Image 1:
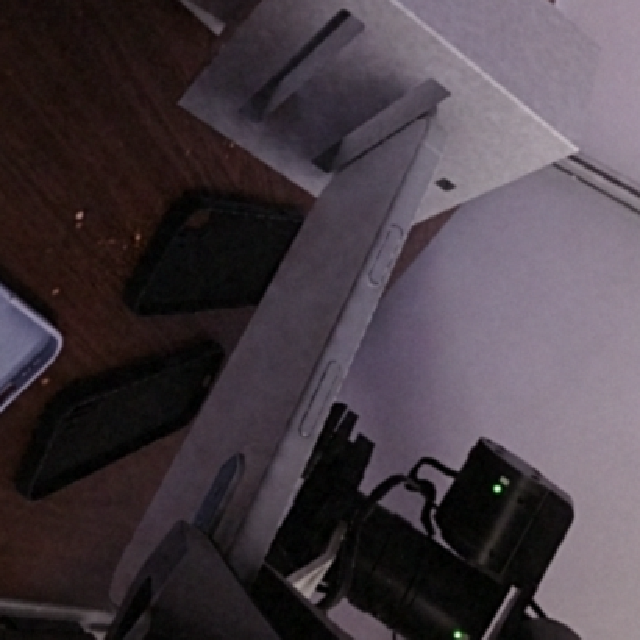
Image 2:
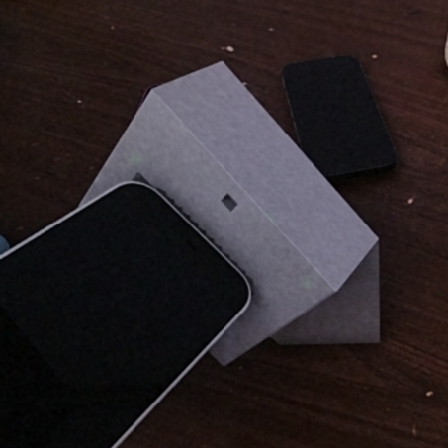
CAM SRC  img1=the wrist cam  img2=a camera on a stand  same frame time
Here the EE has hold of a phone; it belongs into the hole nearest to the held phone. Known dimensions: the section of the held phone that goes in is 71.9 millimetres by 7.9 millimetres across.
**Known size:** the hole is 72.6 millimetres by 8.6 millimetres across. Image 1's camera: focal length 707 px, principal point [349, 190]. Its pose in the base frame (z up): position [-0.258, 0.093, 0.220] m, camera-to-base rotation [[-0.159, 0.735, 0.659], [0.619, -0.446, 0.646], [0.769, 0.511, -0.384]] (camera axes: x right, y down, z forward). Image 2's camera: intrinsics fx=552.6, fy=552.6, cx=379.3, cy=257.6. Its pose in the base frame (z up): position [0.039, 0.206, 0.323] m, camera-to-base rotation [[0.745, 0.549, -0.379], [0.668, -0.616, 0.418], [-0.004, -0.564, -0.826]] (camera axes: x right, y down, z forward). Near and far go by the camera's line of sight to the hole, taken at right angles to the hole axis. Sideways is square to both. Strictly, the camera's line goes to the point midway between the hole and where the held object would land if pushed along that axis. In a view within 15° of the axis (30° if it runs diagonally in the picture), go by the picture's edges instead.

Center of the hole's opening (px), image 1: [372, 131]
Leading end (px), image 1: [384, 152]
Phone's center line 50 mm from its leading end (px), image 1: [323, 275]
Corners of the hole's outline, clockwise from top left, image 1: [309, 161], [431, 76], [453, 94], [328, 174]
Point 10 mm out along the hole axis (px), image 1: [363, 154]
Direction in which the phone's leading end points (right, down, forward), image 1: [0.39, -0.76, 0.52]
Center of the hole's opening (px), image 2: [194, 239]
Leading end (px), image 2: [199, 236]
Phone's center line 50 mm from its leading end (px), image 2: [110, 309]
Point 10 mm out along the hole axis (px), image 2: [179, 250]
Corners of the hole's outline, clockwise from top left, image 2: [138, 171], [255, 294], [246, 302], [130, 181]
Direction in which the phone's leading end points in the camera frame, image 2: [0.41, -0.55, 0.72]
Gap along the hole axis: 0.30 cm
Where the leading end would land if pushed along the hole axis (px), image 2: [203, 233]
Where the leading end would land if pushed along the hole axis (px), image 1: [387, 145]
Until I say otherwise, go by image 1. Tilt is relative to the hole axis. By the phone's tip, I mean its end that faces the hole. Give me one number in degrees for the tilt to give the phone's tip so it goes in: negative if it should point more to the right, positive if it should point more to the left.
+3.7°
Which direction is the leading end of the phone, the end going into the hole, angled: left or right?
right
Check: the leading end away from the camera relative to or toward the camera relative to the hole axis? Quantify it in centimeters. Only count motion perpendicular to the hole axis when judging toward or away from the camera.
Away, 0.39 cm
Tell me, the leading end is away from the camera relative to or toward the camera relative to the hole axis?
Away
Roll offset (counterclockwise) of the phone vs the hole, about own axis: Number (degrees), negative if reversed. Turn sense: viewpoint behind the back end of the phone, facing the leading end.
1.9
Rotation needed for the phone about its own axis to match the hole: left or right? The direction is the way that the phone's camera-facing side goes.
Right
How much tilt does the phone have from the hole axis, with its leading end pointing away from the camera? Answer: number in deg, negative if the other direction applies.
0.1
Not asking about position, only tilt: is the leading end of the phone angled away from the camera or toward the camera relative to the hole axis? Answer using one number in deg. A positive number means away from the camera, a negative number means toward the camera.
0.1
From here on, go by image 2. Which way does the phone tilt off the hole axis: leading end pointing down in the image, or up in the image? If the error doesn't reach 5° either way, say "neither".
neither
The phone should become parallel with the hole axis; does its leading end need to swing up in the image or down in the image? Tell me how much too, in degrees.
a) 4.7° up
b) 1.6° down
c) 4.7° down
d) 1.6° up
b
